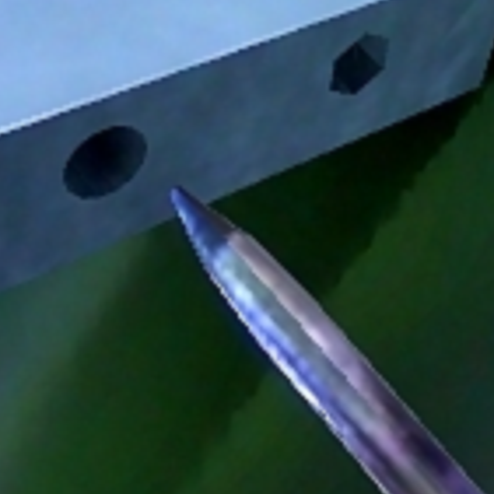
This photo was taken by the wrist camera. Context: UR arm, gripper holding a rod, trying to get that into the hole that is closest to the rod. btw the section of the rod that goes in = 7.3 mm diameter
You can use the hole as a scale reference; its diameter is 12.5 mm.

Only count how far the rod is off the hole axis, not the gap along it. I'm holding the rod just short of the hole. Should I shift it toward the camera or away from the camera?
I should shift it toward the camera.
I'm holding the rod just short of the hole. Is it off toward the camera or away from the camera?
It's off away from the camera.
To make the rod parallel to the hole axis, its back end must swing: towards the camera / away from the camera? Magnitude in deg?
Away, 1°
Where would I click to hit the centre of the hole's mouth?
(106, 163)
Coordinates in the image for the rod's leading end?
(176, 192)
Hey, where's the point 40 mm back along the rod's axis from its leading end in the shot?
(360, 407)
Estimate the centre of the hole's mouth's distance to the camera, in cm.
15.6 cm
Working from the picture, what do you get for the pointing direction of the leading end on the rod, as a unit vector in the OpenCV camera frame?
[-0.64, -0.71, 0.29]
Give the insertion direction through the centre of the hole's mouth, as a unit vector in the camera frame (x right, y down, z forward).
[-0.64, -0.72, 0.28]
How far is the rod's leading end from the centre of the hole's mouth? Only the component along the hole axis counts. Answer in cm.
0.91 cm
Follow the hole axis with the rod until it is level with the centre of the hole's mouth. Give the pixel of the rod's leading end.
(138, 147)
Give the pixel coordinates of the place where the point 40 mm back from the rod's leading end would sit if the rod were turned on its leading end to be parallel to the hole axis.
(360, 410)
